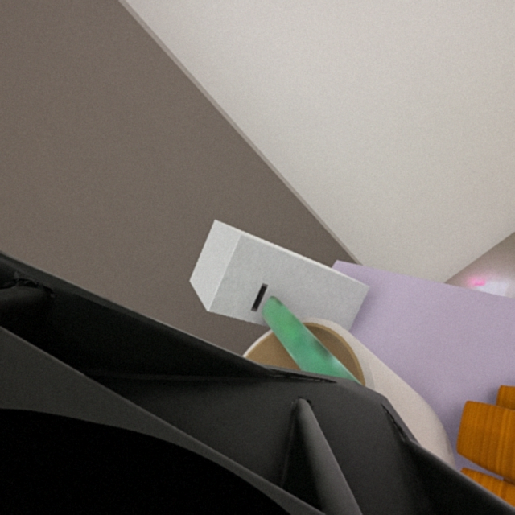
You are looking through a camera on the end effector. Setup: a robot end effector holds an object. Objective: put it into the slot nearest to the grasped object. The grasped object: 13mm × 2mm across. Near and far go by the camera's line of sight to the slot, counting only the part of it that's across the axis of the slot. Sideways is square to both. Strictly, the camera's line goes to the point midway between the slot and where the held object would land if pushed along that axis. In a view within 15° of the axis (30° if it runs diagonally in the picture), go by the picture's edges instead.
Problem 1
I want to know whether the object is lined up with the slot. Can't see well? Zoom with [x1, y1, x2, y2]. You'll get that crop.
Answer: [210, 260, 310, 360]
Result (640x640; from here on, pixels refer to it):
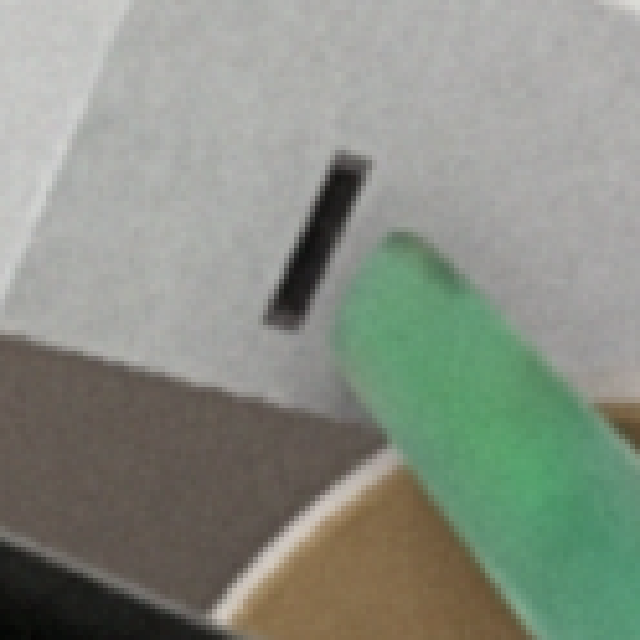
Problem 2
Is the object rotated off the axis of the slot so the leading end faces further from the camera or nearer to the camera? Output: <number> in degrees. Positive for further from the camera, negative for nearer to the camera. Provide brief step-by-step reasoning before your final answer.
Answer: If it were straight, the object would be seen about 34° from end-on
It's seen about 29° from end-on
Its tail end leans 34 - 29 = 5° nearer to the camera, so its leading end points further from the camera
=> 5
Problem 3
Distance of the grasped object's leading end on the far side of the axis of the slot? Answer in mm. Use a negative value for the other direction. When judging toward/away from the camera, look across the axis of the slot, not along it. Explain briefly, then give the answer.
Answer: Leading end at (364, 281), slot at (317, 242)
Gap along the axis ≈ 9.2 mm
Pushed straight in, it lands at (322, 241)
Its miss has a component of 3.2 px further from the camera
Scale that way ≈ 9.35 px/mm
Offset = 3.2 / 9.35 = 0.3 mm
=> 0.3
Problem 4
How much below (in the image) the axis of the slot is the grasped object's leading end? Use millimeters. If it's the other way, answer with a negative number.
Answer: -0.4
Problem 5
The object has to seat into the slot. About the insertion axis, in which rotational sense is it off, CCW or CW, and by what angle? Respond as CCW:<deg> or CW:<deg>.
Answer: CW:7
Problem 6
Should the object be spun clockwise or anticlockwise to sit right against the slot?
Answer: anticlockwise
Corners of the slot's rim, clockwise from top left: (334, 165), (363, 175), (301, 317), (270, 309)
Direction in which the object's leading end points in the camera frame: [-0.29, -0.24, 0.93]
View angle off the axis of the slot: 33 degrees
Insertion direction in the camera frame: [-0.39, -0.26, 0.88]
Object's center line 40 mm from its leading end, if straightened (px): (608, 510)
